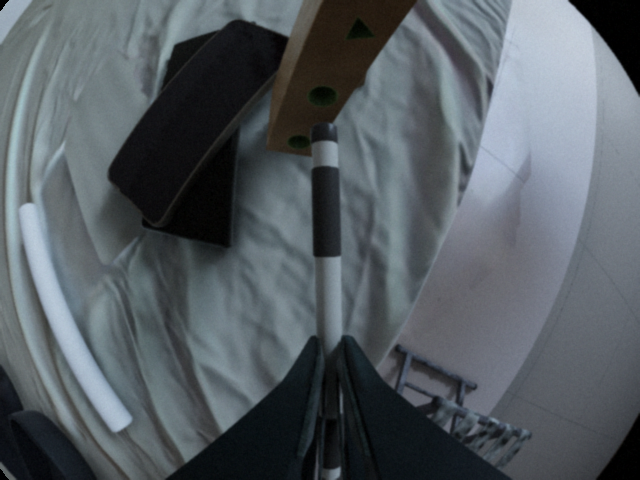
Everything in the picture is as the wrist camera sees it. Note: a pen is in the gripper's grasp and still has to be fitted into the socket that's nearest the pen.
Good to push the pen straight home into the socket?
No. Swing the pen's back end 16° closer to the camera, pivoting on its leading end. Shift the pen 0.6 mm closer to the camera. Then push it straight in.
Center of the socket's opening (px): [322, 96]
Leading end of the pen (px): [323, 126]
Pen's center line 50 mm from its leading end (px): [327, 265]
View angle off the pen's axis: 67°
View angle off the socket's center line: 44°
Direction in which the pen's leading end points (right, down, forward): [-0.02, -1.00, -0.01]
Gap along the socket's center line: 15.5 mm
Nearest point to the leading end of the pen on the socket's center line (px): [323, 125]
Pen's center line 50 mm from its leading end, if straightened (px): [327, 263]
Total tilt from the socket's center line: 16°
